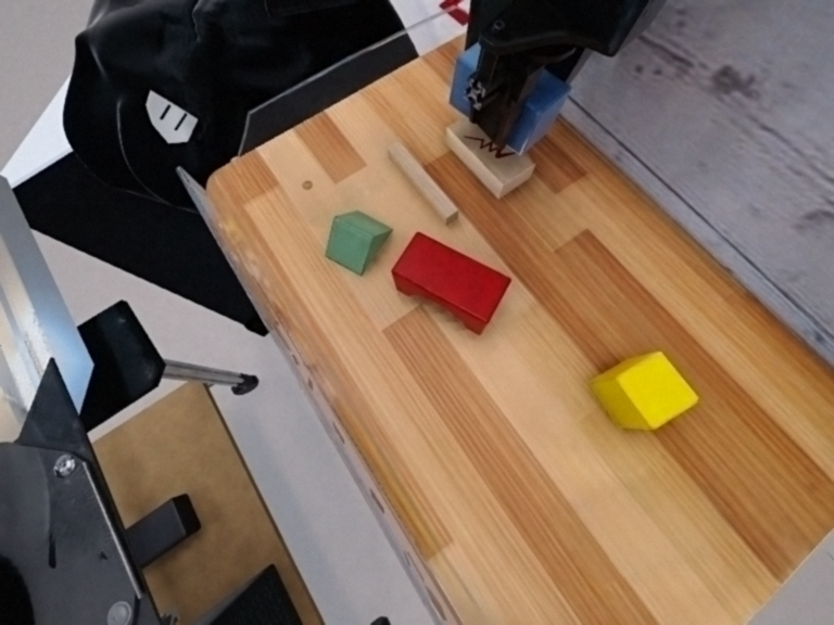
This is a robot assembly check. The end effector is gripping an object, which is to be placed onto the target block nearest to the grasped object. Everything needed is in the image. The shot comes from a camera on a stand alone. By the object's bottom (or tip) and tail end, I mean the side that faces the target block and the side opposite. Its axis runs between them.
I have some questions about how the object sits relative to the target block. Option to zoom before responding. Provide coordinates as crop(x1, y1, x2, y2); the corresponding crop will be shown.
crop(410, 40, 590, 220)
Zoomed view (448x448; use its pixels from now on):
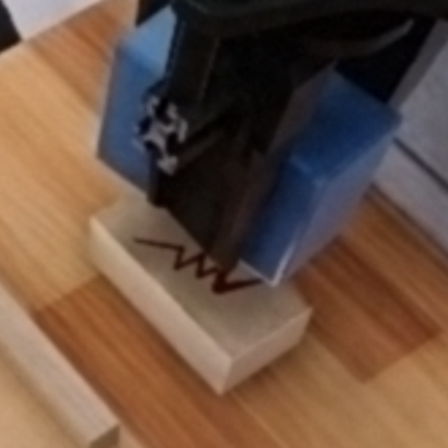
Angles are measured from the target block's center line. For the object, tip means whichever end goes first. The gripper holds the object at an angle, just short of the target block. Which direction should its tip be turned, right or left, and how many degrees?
Right, 2.6 degrees
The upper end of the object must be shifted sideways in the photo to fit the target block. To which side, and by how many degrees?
Left, 2.6°
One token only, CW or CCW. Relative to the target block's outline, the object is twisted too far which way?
CCW
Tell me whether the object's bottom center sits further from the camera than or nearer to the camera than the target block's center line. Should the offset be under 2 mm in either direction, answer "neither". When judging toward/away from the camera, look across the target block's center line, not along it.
Further
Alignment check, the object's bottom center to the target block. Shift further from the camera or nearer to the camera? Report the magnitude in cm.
Nearer, 0.34 cm
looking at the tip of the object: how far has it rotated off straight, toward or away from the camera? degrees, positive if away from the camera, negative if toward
-4.7°
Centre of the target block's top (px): (199, 259)
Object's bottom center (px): (219, 192)
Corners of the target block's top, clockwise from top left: (89, 215), (170, 164), (316, 305), (232, 362)
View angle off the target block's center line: 43.7°
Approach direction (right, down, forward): [0.04, 0.28, 0.96]
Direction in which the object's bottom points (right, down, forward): [-0.03, 0.35, 0.94]
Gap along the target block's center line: 1.86 cm
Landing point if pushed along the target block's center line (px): (205, 250)
